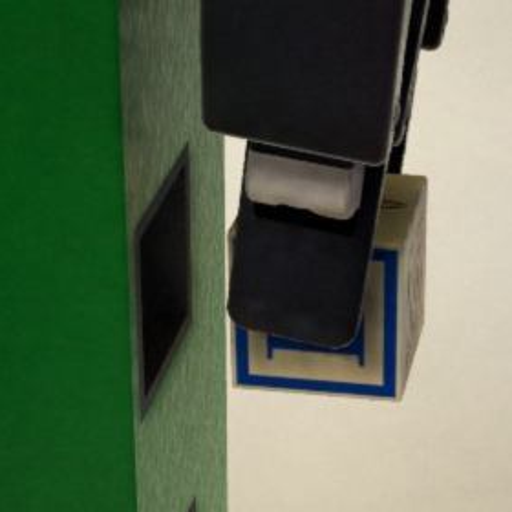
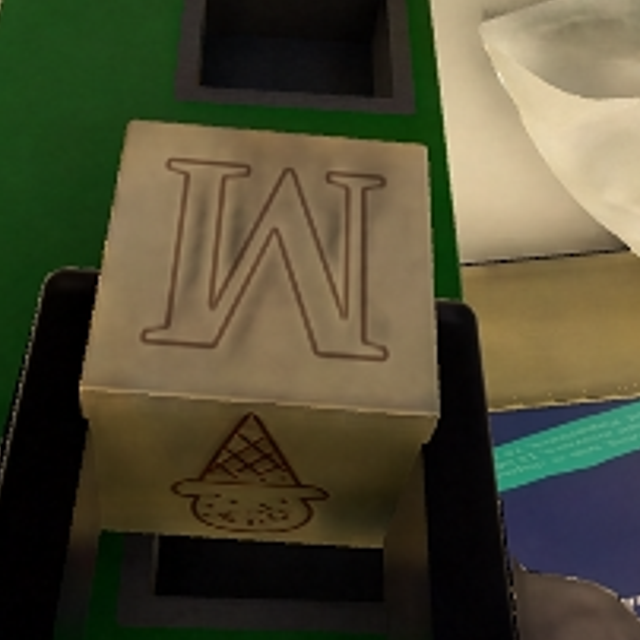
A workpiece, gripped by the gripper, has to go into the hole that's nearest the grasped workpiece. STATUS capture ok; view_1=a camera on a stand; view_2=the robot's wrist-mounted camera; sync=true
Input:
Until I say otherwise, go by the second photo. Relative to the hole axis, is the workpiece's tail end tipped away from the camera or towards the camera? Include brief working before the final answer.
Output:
Leading end at (251, 405)
20 mm back along its center line: (263, 308)
If it were straight, that would be at (262, 303)
The difference has a component of 5.1 px towards the camera
At about 8.86 px/mm, that's 5.1 / 8.86 = 0.6 mm
Its tail end leans asin(0.6 / 20) = 2° that way, so its leading end points away from the camera
Final answer: Towards

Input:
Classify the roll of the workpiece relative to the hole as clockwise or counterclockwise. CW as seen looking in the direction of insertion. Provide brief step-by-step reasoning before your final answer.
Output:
Across its leading end, its midline runs from (113, 395) to (386, 415)
Matched to the hole, that would run from (112, 399) to (386, 411)
So it's rolled about 2° clockwise
Final answer: Clockwise

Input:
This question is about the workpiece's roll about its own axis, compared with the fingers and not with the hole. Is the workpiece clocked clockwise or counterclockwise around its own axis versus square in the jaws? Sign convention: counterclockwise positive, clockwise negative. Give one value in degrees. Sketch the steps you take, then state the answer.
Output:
Across its leading end, its midline runs from (113, 395) to (386, 415)
Square in the fingers, that would run from (113, 396) to (386, 414)
So it's rolled about 0°
Final answer: 0
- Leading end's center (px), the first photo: (247, 274)
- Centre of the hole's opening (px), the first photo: (165, 279)
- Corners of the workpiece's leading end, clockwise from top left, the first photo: (263, 163), (267, 311), (231, 389), (226, 232)
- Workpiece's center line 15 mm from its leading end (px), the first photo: (332, 280)
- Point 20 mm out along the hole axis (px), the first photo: (278, 290)
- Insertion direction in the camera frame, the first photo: [-0.99, -0.10, 0.13]
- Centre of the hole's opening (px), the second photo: (292, 466)
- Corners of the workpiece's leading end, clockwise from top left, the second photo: (131, 279), (385, 299), (388, 551), (91, 531)
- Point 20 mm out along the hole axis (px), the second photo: (308, 380)
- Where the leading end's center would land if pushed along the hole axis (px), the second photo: (244, 461)
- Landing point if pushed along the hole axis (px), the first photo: (173, 266)

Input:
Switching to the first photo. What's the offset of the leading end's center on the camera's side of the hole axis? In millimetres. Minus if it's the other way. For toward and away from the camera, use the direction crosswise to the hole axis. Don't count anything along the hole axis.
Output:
-5.2

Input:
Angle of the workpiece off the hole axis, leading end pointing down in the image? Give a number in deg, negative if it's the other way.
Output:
1
